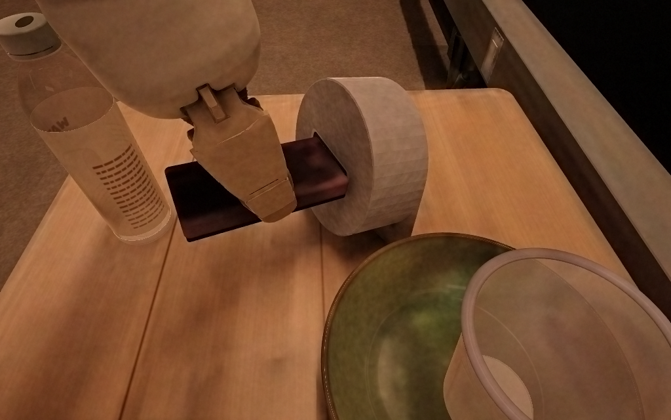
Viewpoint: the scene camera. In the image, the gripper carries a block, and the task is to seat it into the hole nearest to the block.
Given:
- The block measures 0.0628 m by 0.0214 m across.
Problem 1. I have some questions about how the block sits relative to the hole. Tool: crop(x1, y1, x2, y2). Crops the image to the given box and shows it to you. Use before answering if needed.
crop(140, 10, 470, 340)
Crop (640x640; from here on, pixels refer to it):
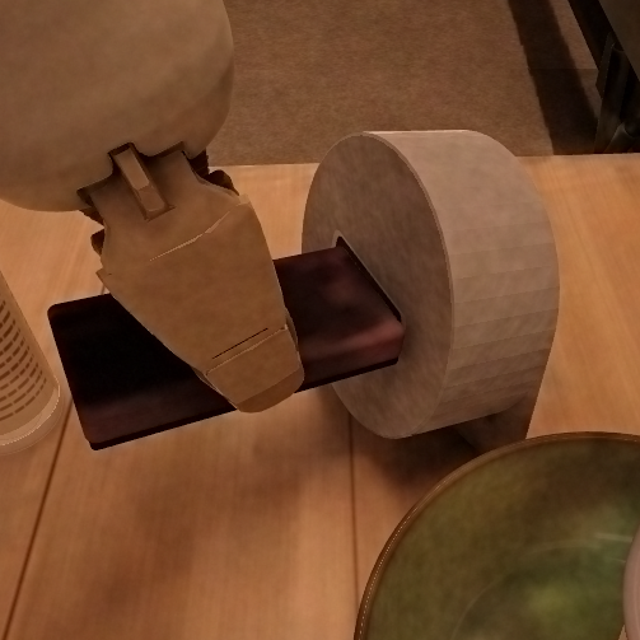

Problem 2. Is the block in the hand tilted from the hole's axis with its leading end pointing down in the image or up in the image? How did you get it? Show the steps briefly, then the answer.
Leading end at (372, 302)
50 mm back along its center line: (266, 327)
If it were straight, that would be at (266, 318)
The difference has a component of 9.7 px down in the image
At about 2.43 px/mm, that's 9.7 / 2.43 = 4.0 mm
Its tail end leans asin(4.0 / 50) = 5° that way, so its leading end points up in the image
=> Up

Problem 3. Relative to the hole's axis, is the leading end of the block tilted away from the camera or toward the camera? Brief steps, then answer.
If it were straight, the block would be seen about 61° from end-on
It's seen about 65° from end-on
Its tail end leans 65 - 61 = 4° away from the camera, so its leading end points toward the camera
=> Toward

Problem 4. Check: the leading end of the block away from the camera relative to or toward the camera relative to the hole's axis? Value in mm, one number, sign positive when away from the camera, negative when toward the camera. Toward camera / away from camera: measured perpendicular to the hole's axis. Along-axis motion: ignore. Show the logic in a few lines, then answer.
Leading end at (372, 302), hole at (363, 292)
Gap along the axis ≈ 1.7 mm
Pushed straight in, it lands at (375, 301)
Its miss has a component of 9.9 px toward the camera
Scale that way ≈ 1.07 px/mm
Offset = 9.9 / 1.07 = 9.3 mm
=> -9.3

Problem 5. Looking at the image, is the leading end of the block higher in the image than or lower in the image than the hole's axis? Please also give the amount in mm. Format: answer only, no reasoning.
4.9 mm lower

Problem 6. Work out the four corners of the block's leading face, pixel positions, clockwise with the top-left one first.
(344, 244), (408, 330), (401, 363), (340, 278)
